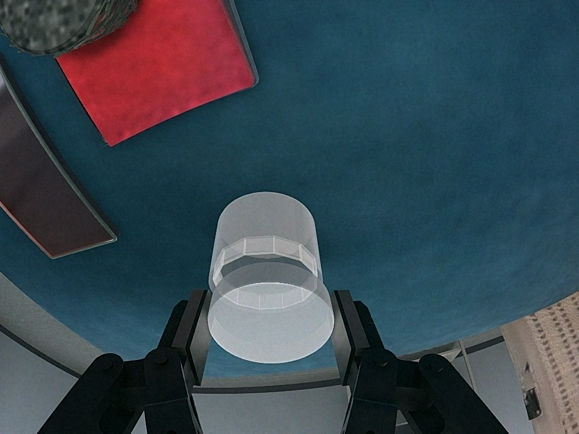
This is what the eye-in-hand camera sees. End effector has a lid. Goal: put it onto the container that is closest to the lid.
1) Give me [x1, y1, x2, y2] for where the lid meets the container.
[190, 240, 370, 420]
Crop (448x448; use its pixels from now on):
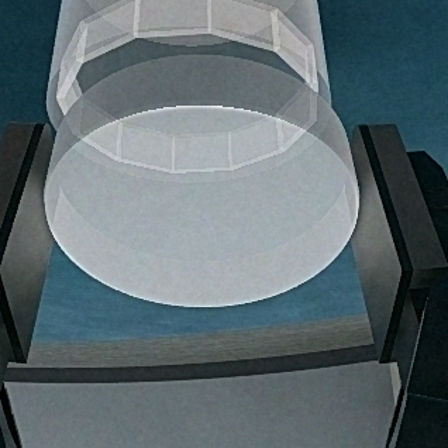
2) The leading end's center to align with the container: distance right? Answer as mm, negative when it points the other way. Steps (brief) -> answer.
Leading end at [201, 172], container at [188, 110]
Gap along the axis ≈ 8.9 mm
Pushed straight on, it lands at [201, 131]
Its miss has a component of 13.1 px right
Scale that way ≈ 5.43 px/mm
Offset = 13.1 / 5.43 = 2.4 mm
=> -2.4
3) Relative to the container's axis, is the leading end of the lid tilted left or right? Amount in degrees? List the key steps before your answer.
Leading end at [201, 172]
10 mm back along its center line: [201, 213]
If it were straight, that would be at [202, 221]
The difference has a component of 0.7 px left
At about 5.81 px/mm, that's 0.7 / 5.81 = 0.1 mm
Its rear end leans asin(0.1 / 10) = 1° that way, so its leading end points right
=> 1 degree right
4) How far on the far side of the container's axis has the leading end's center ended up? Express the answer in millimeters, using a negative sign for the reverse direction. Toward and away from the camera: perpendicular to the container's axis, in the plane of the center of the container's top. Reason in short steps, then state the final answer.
Leading end at [201, 172], container at [188, 110]
Gap along the axis ≈ 8.9 mm
Pushed straight on, it lands at [201, 131]
Its miss has a component of 20.1 px to the far side
Scale that way ≈ 2.88 px/mm
Offset = 20.1 / 2.88 = 7.0 mm
=> +7.0
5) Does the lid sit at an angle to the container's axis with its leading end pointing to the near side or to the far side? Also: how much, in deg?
16 degrees to the far side
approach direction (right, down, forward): [-0.04, -0.69, 0.72]
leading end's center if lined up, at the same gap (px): [187, 153]
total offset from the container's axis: 7.4 mm
